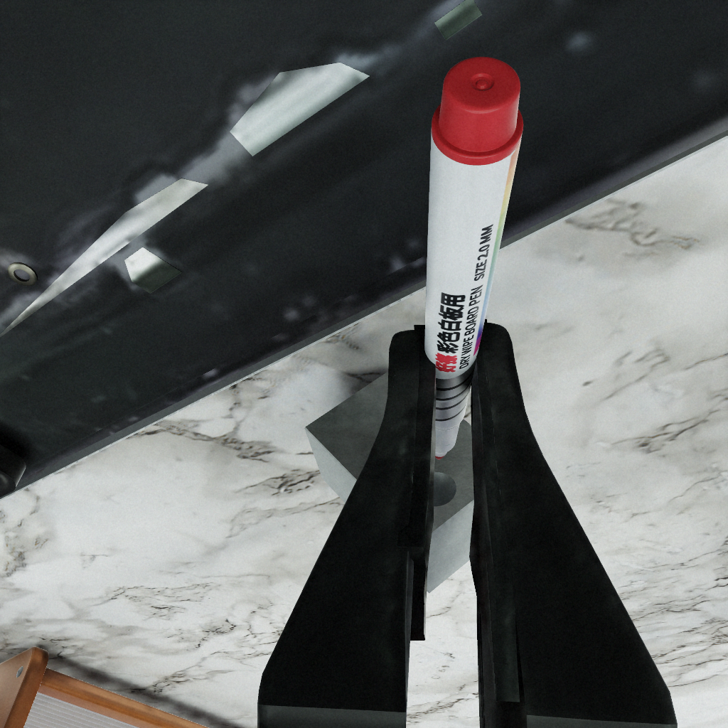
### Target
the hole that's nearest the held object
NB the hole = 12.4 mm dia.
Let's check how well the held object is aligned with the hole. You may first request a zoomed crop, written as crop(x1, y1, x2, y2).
crop(370, 370, 540, 540)
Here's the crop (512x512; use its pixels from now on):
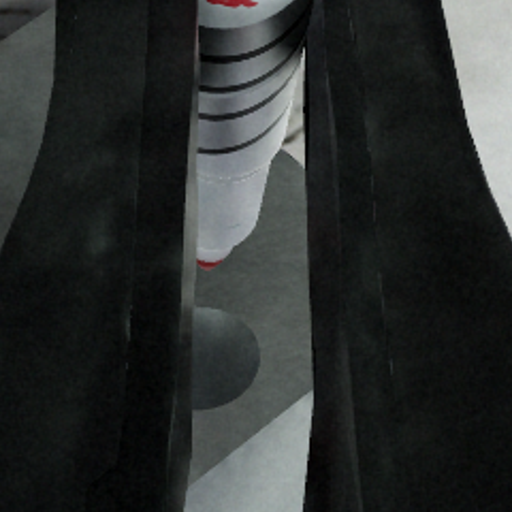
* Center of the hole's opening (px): (198, 358)
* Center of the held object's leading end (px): (206, 262)
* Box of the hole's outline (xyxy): [137, 307, 260, 410]
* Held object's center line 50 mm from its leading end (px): (231, 53)
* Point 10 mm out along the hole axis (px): (188, 298)
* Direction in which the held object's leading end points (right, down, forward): [0.06, 0.43, 0.90]
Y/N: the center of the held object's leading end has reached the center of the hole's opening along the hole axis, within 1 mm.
No
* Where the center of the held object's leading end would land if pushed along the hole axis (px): (221, 356)
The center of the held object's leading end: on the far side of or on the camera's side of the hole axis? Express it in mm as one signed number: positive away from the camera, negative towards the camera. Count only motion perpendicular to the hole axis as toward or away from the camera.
-0.2
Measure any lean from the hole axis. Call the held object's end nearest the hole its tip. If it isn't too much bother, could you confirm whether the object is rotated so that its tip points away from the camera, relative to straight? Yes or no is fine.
Yes
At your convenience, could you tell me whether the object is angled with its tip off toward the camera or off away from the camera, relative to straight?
Away
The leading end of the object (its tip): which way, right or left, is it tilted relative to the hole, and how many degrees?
Left, 5°
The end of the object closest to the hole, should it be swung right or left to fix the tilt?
It should be swung right.
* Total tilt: 20°
